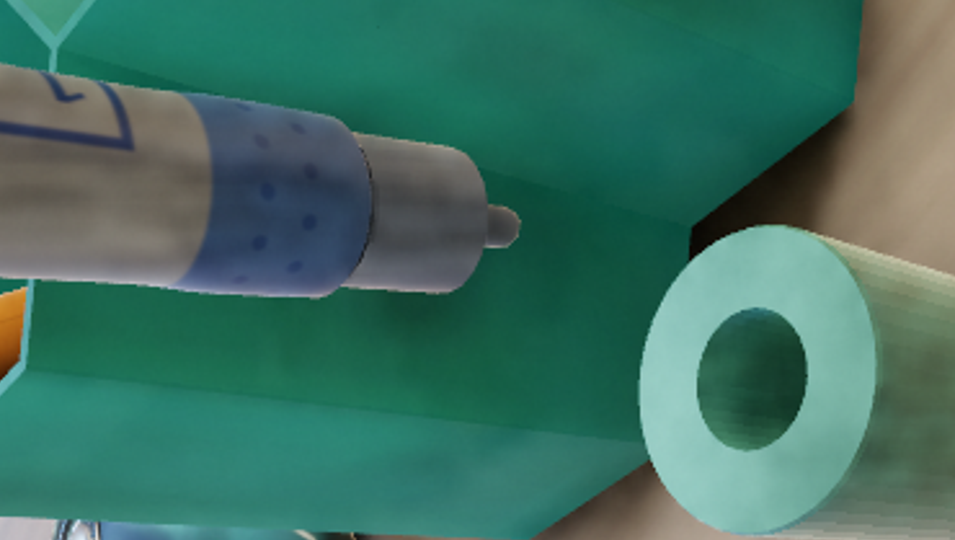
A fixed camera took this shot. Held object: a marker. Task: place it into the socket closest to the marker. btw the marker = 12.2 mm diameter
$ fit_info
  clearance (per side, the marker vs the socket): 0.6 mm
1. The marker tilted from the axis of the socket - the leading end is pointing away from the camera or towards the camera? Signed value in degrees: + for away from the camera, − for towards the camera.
-2
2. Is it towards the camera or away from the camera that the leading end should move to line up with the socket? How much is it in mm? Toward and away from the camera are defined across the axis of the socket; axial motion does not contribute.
away, 3.7 mm
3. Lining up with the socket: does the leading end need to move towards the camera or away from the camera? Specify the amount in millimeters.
away, 3.7 mm
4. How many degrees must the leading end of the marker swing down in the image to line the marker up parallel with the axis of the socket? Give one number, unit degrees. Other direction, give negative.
+6
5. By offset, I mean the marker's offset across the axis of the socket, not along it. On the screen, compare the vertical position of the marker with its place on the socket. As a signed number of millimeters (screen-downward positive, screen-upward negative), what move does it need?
+8.1 mm
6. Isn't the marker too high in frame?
Yes
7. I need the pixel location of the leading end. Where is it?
(515, 228)
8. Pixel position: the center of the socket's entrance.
(750, 379)
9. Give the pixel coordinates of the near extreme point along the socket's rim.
(805, 392)
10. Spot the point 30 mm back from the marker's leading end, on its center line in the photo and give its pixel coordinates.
(116, 184)
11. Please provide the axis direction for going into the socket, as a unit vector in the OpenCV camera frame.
[0.62, 0.08, 0.78]
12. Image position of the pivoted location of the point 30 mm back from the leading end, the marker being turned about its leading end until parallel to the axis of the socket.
(132, 133)
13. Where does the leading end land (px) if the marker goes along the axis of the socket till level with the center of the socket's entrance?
(798, 298)
